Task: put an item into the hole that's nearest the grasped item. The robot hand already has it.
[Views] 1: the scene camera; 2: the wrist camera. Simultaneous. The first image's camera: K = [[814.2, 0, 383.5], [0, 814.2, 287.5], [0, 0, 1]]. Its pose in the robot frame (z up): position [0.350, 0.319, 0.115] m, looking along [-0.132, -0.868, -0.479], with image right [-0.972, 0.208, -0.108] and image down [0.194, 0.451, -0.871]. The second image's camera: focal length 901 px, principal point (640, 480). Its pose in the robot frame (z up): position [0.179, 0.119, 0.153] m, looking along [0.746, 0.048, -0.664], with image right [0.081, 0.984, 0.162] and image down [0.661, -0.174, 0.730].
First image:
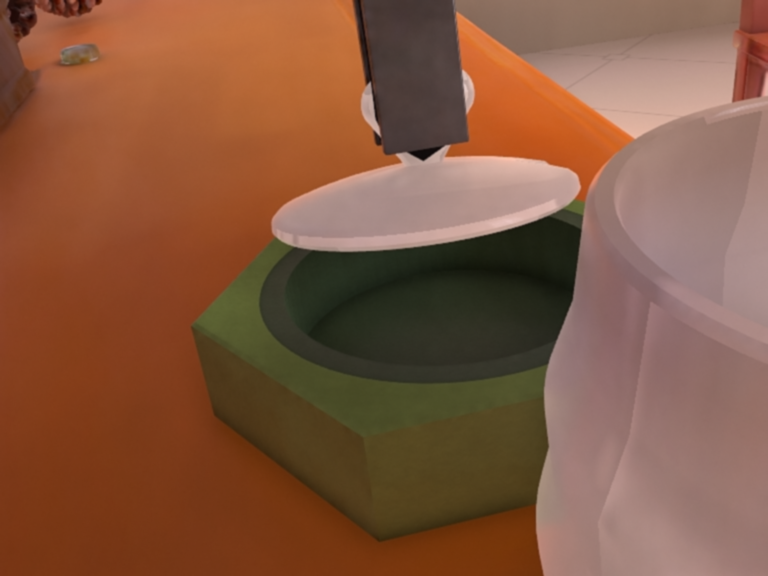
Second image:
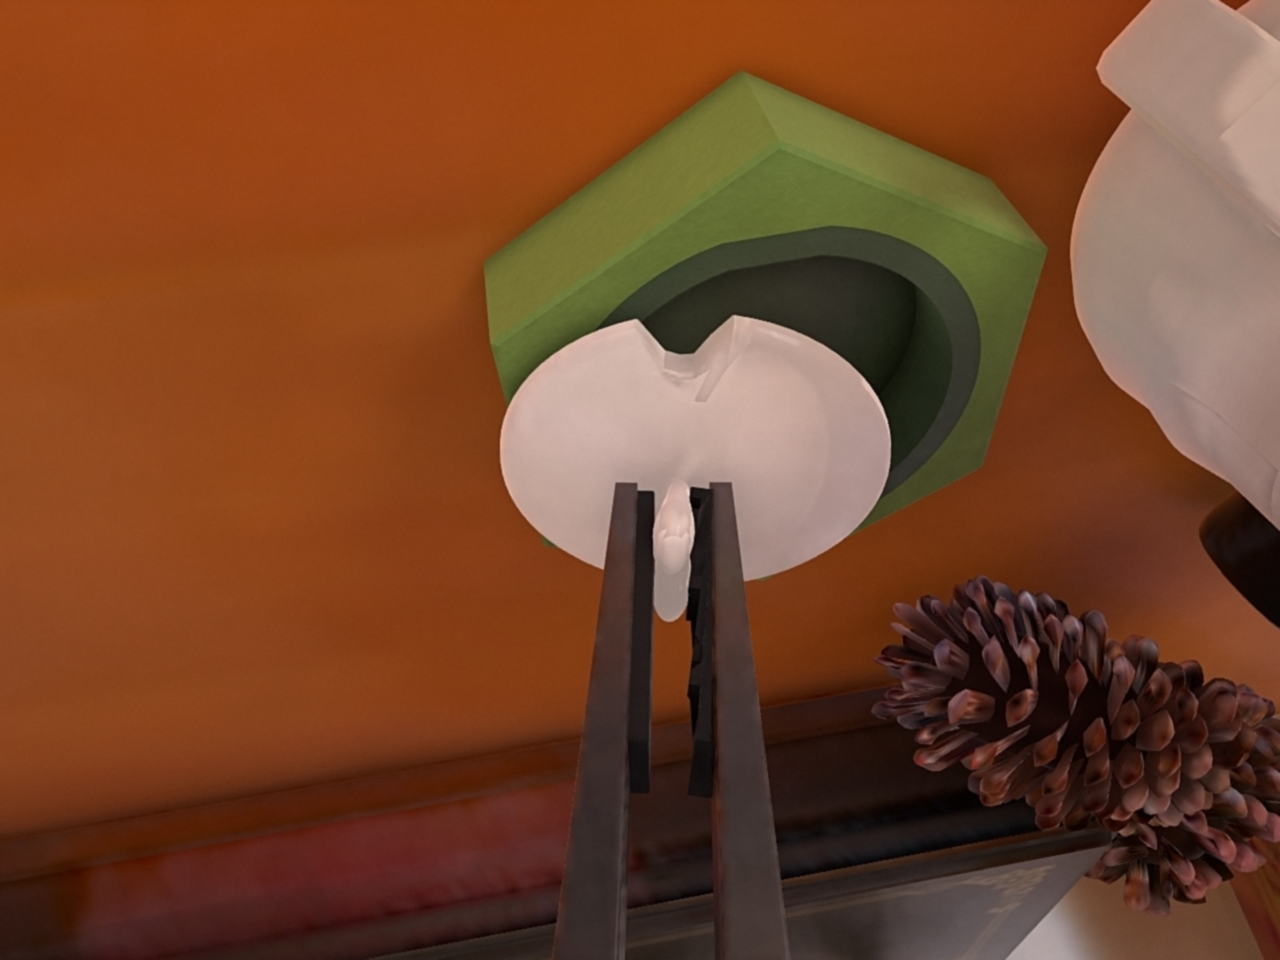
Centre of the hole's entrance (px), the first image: (446, 272)
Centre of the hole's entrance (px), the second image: (769, 415)
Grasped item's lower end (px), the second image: (692, 462)
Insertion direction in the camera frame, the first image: [0.11, 0.87, 0.48]
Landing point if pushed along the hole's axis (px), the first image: (427, 241)
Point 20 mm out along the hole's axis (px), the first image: (439, 192)
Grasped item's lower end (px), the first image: (424, 208)

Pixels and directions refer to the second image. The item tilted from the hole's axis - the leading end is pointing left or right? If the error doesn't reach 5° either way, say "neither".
Right

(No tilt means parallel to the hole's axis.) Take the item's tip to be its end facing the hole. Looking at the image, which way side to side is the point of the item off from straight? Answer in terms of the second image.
Right
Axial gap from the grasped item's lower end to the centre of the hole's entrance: 9.2 mm

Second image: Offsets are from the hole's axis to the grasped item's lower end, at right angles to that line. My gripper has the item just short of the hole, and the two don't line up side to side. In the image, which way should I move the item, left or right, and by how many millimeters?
Right, 17.5 mm

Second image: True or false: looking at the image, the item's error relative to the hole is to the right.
False
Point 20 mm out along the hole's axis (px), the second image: (796, 487)
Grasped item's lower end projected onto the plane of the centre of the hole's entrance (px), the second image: (683, 429)
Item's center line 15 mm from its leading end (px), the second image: (692, 521)
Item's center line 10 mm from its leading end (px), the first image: (418, 168)
